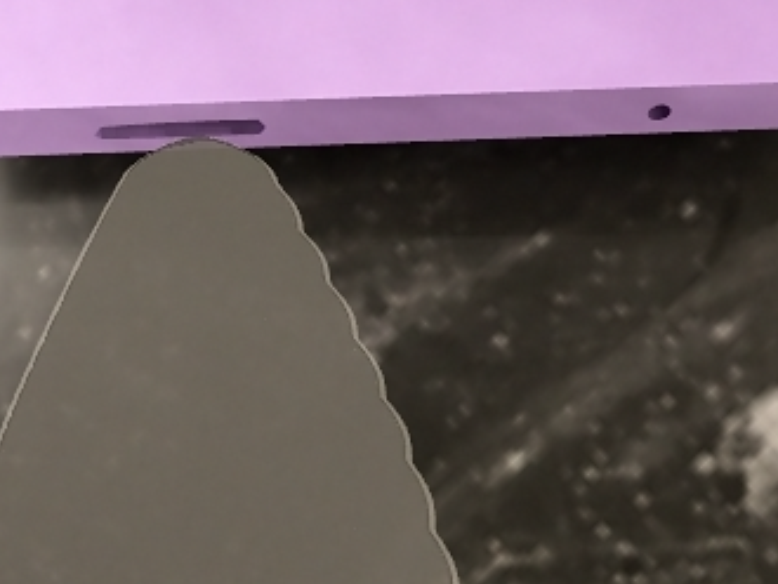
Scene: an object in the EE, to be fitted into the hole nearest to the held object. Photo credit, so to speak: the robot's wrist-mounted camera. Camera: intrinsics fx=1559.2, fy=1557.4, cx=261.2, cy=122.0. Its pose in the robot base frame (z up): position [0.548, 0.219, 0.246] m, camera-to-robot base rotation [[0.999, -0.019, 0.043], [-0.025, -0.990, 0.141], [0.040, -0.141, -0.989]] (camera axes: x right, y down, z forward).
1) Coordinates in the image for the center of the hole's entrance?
(180, 129)

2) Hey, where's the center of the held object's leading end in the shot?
(197, 135)

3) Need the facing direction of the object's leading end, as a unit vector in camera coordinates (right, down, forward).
[-0.04, -0.75, 0.66]

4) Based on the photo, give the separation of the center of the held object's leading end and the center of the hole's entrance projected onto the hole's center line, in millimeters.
9 mm

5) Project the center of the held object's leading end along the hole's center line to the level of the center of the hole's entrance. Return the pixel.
(196, 88)

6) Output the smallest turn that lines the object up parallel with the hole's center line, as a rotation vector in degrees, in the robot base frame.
[0, 0, 0]

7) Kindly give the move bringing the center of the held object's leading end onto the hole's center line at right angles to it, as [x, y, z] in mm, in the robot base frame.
[-2.3, -4.7, -7.1]

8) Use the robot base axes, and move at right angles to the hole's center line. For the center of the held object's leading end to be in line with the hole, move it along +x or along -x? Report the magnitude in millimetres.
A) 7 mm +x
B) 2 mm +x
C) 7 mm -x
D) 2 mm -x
D

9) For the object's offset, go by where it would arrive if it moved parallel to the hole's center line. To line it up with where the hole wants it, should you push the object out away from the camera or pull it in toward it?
Push out

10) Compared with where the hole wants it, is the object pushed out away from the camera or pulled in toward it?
Pulled in

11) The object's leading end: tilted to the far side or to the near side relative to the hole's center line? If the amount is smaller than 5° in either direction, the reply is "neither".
neither
